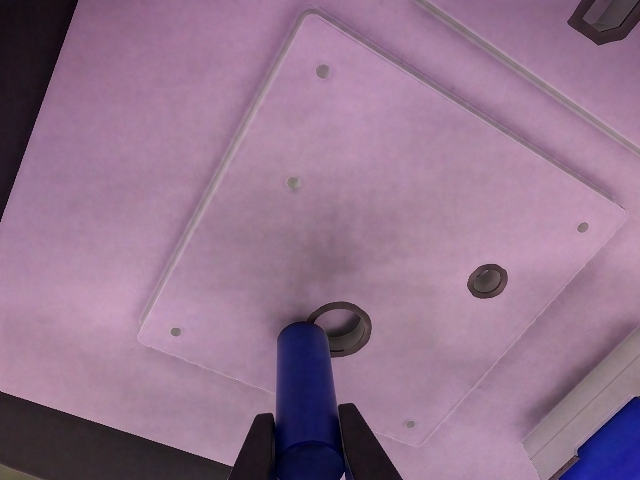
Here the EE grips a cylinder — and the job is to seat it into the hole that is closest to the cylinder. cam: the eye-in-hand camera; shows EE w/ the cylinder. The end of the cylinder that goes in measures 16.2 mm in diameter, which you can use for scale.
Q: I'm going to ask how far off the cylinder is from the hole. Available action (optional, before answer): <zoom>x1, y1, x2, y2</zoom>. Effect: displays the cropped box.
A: <zoom>160, 170, 470, 480</zoom>
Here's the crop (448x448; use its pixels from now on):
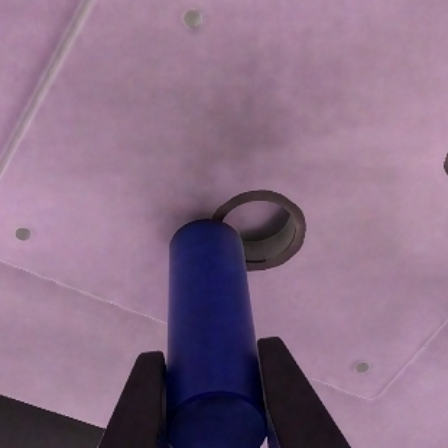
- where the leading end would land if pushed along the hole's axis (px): (205, 241)
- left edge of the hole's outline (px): (218, 237)
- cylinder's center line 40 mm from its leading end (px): (213, 385)
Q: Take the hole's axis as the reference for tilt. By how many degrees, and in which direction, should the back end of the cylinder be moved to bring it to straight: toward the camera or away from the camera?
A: 4°, away from the camera
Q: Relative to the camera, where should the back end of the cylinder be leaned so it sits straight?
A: Away from the camera
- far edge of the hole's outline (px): (260, 263)
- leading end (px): (206, 249)
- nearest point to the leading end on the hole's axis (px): (258, 240)
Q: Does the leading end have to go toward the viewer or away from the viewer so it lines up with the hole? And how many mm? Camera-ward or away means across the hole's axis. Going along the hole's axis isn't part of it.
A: toward, 1 mm
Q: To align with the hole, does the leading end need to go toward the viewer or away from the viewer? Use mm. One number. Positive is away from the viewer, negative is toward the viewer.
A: -1
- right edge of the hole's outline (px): (296, 228)
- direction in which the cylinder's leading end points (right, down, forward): [-0.06, -0.39, 0.92]
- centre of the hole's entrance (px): (257, 232)
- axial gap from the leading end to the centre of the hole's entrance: 3 mm
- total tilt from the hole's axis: 4°
